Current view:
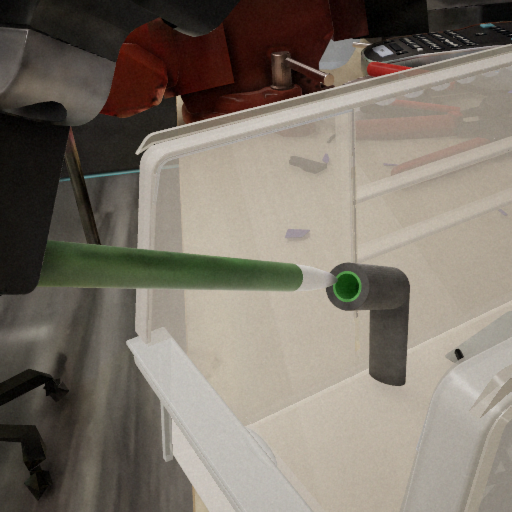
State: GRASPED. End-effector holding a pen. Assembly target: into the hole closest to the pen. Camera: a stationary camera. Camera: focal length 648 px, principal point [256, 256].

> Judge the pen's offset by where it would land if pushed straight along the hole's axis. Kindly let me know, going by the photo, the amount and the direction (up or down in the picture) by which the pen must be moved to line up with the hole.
Down, 2.0 mm

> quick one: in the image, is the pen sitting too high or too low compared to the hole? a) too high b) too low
a

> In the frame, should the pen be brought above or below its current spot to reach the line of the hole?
Below

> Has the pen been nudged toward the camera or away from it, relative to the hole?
Away from it

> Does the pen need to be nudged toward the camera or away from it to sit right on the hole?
Toward it

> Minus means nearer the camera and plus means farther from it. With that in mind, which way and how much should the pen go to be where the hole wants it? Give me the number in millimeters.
-2.9 mm
